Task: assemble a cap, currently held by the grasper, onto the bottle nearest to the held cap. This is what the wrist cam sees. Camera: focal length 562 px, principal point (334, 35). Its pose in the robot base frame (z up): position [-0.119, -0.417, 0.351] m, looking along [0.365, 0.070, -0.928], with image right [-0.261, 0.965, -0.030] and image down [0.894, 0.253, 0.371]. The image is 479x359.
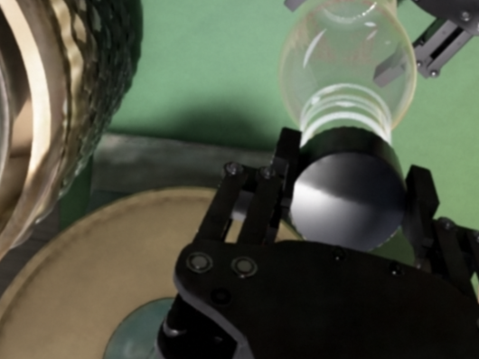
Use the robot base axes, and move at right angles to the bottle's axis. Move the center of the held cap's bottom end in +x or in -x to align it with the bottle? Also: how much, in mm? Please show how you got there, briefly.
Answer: Move right ≈ -0.6 mm, along [-0.25, 0.97, 0.00]
Move away from the camera ≈ -6.1 mm, along [0.97, 0.25, 0.00]
x: -0.6 × -0.25 + -6.1 × 0.97 = -5.8 mm
Final answer: -x, 5.8 mm
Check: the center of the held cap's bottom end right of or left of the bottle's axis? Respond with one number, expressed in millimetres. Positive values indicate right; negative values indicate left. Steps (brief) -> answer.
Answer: Leading end at (346, 177), bottle at (345, 153)
Gap along the axis ≈ 5.9 mm
Pushed straight on, it lands at (346, 167)
Its miss has a component of 1.7 px right
Scale that way ≈ 2.71 px/mm
Offset = 1.7 / 2.71 = 0.6 mm
Final answer: +0.6
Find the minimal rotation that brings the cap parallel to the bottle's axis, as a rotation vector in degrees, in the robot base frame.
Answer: [1, 6, 0]
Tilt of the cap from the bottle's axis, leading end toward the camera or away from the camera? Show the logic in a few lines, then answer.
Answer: Leading end at (346, 177)
10 mm back along its center line: (347, 192)
If it were straight, that would be at (345, 194)
The difference has a component of 2.5 px toward the camera
At about 2.4 px/mm, that's 2.5 / 2.4 = 1.0 mm
Its tail end leans asin(1.0 / 10) = 6° that way, so its leading end points away from the camera
Final answer: Away
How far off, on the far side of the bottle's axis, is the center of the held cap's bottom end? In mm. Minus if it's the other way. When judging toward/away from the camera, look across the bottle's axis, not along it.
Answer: +6.1
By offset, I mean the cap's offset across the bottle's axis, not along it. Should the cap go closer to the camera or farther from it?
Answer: Closer
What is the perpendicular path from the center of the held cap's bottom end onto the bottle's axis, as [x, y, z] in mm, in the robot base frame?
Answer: [-5.7, -2.1, 0.0]
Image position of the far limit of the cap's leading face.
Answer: (345, 225)
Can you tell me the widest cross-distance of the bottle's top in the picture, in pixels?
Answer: 91 px
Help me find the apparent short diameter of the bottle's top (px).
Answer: 77 px
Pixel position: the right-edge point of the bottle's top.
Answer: (391, 154)
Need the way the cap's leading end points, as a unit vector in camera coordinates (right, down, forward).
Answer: [-0.01, -0.27, 0.96]
